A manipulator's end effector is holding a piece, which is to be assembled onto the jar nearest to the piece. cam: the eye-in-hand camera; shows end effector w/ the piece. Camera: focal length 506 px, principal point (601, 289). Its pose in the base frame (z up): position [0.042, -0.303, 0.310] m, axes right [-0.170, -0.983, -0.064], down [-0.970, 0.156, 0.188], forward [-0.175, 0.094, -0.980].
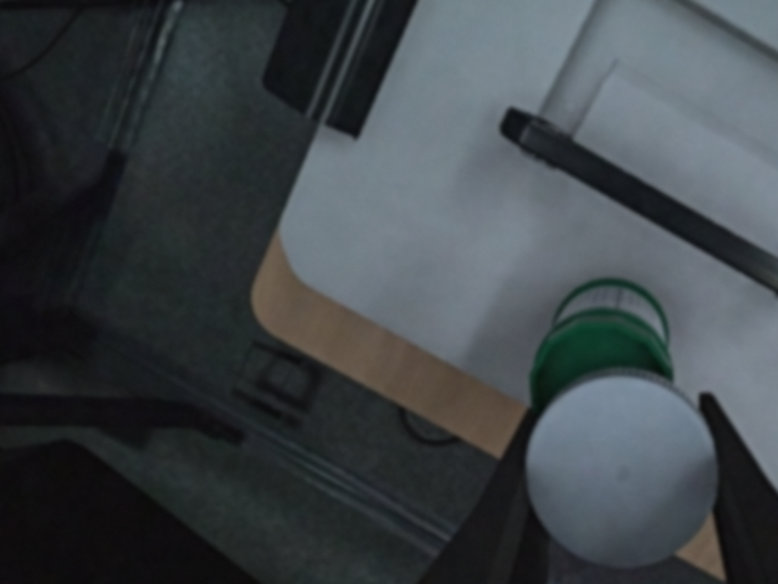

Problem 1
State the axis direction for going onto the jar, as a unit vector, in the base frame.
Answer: [0.00, 0.00, -1.00]
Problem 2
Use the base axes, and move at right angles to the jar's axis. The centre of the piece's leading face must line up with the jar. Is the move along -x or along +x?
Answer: +x
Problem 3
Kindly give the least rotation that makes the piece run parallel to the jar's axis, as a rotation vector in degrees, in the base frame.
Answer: [-1, -10, 0]
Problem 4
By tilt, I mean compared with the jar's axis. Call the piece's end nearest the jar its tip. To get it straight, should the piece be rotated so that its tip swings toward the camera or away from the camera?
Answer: Toward the camera
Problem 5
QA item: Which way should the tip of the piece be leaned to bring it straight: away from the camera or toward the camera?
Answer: The tip should be leaned 10° toward the camera.
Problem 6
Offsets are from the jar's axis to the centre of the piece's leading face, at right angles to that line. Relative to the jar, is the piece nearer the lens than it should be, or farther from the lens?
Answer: Farther
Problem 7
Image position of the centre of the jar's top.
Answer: (600, 391)
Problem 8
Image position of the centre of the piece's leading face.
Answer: (622, 457)
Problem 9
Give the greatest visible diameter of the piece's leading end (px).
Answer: 183
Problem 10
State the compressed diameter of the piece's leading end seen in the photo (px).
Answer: 177
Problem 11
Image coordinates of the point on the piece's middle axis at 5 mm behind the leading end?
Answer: (621, 465)
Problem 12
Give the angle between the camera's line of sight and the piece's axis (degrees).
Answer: 19
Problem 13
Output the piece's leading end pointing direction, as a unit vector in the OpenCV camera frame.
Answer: [0.08, -0.01, 1.00]
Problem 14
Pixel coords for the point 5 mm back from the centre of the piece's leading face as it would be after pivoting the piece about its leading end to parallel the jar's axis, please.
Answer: (621, 469)
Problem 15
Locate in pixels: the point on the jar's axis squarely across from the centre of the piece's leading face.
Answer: (598, 406)
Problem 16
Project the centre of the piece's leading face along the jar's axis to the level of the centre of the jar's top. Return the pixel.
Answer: (622, 439)
